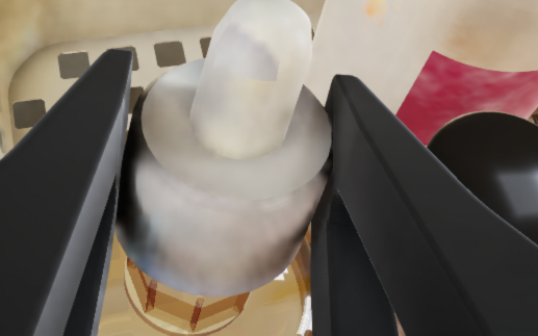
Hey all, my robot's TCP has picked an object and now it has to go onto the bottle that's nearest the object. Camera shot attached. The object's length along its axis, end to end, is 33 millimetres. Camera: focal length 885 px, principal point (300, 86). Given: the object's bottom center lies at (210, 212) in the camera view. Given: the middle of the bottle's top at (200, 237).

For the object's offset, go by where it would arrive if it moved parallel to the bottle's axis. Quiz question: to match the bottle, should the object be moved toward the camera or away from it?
Away from it
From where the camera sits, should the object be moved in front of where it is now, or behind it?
behind
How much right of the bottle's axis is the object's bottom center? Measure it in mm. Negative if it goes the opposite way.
0.5
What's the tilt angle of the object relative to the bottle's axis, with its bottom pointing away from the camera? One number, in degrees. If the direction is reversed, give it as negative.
-15
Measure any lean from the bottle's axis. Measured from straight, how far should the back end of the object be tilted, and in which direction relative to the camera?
15°, toward the camera
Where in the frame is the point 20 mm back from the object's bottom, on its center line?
(233, 104)
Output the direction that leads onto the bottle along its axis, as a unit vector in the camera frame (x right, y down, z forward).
[-0.18, 0.49, 0.85]
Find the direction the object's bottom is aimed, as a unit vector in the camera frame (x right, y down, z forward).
[-0.20, 0.70, 0.69]
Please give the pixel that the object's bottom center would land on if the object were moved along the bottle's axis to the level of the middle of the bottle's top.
(201, 248)
